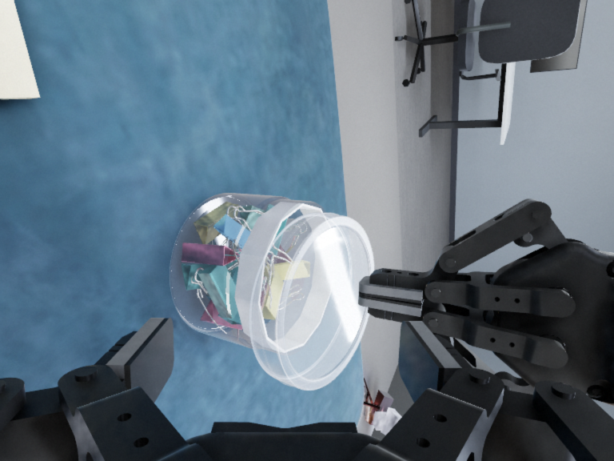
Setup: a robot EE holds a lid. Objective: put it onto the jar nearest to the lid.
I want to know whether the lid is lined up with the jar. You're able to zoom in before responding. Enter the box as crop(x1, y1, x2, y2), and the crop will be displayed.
crop(200, 170, 490, 460)
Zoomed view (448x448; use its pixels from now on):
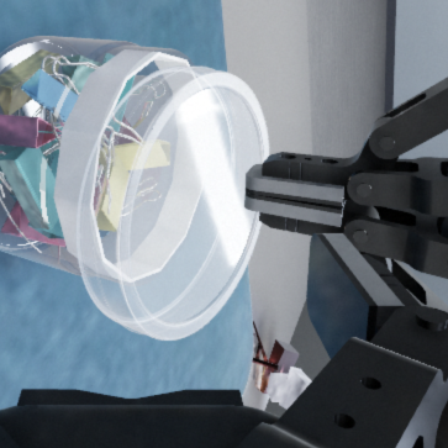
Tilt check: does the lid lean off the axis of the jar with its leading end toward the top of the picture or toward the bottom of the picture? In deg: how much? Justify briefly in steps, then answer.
Leading end at (167, 193)
10 mm back along its center line: (188, 199)
If it were straight, that would be at (190, 198)
The difference has a component of 1.2 px toward the bottom of the picture
At about 2.64 px/mm, that's 1.2 / 2.64 = 0.5 mm
Its rear end leans asin(0.5 / 10) = 3° that way, so its leading end points toward the top of the picture
Answer: 3° up
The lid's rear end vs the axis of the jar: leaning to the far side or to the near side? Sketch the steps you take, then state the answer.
If it were straight, the lid would be seen about 63° from end-on
It's seen about 56° from end-on
Its rear end leans 63 - 56 = 7° to the near side, so its leading end points to the far side
Answer: Near side
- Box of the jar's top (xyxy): [92, 54, 208, 282]
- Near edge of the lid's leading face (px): (81, 178)
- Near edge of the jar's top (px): (95, 150)
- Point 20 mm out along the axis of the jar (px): (204, 174)
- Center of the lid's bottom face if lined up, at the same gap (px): (175, 169)
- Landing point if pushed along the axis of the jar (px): (151, 190)
